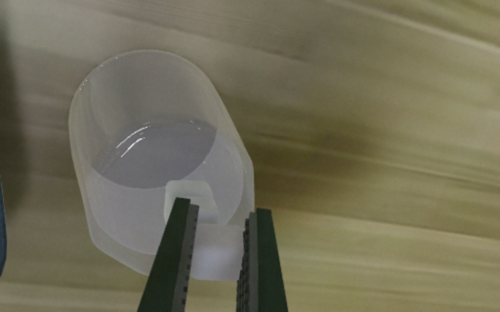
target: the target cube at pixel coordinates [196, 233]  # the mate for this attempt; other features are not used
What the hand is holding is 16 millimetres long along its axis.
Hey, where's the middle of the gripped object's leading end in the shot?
(218, 238)
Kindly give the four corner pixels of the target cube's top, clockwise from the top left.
(176, 212), (220, 213), (214, 252), (171, 253)
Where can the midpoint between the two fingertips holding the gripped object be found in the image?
(218, 238)
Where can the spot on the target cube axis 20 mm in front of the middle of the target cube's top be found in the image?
(208, 266)
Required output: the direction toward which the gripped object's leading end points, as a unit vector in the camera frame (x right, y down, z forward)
[-0.02, -0.38, 0.92]
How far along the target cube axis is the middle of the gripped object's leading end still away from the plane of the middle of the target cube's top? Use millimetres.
4.7 mm
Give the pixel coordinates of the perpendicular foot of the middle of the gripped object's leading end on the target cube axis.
(198, 240)
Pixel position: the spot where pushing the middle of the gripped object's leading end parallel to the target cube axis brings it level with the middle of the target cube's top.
(215, 231)
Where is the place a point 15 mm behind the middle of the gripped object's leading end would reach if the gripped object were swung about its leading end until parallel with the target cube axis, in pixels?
(229, 263)
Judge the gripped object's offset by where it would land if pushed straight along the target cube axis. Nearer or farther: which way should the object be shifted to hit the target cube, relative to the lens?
Nearer
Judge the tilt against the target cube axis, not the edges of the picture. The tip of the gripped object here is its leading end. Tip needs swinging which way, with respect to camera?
Toward the camera.
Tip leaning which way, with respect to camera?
Away from the camera.
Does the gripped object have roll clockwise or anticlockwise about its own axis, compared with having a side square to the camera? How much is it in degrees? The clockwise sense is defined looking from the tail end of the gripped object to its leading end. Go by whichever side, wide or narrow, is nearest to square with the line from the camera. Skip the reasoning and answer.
anticlockwise, 0.5°
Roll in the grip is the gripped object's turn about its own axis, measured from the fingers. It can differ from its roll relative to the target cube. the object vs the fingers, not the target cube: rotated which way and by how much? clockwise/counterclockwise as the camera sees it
counterclockwise, 5.2°
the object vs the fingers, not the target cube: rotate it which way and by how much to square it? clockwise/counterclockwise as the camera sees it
clockwise, 5.2°
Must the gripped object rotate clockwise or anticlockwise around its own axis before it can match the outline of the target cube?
clockwise
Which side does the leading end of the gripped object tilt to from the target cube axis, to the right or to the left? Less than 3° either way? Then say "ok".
right
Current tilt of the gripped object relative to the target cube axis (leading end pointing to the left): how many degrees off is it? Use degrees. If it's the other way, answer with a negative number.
-13.8
